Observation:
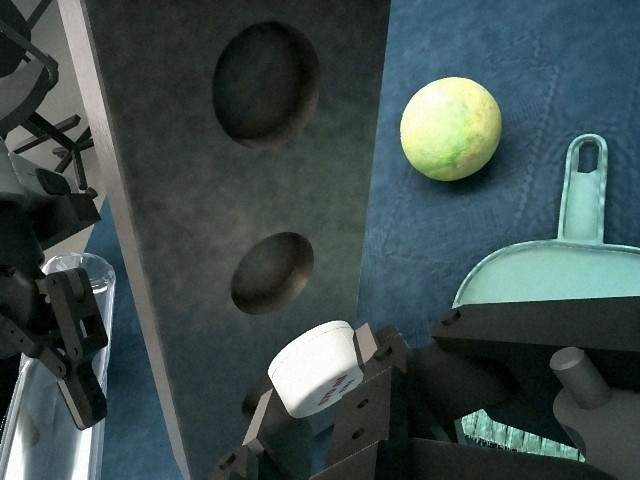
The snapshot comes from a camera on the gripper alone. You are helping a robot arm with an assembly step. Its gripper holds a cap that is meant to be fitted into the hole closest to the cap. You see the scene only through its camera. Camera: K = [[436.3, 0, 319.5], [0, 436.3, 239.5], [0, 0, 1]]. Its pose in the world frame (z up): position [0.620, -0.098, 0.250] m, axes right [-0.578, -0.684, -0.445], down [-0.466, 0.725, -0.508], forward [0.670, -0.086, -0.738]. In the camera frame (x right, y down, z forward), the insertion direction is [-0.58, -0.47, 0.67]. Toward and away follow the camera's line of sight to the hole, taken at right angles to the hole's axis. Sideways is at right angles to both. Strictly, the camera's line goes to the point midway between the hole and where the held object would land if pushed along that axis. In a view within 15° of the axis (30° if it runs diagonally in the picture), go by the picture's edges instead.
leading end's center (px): (309, 348)
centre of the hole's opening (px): (274, 274)
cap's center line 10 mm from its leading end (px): (323, 373)
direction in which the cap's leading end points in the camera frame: [-0.51, -0.69, 0.51]
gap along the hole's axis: 29.1 mm
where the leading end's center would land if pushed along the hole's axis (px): (267, 302)
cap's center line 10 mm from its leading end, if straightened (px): (325, 368)

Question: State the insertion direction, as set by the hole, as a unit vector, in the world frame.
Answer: [1.00, 0.00, 0.00]

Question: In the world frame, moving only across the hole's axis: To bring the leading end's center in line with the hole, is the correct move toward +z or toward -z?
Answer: +z

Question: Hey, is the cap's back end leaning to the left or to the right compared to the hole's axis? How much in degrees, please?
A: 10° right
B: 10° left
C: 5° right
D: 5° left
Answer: B

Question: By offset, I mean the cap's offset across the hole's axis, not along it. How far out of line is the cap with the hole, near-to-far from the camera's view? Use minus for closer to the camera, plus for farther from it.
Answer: +8.7 mm

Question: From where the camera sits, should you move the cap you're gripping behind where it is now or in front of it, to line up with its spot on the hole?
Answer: In front

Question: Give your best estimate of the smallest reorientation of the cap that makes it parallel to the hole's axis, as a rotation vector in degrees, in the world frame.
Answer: [0, 12, 11]

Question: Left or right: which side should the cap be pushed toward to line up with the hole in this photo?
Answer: right

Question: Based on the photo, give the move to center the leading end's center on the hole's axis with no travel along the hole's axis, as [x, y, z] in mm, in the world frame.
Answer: [0.0, -9.9, 7.8]

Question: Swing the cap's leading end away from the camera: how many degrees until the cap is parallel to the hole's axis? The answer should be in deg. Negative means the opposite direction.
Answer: 13
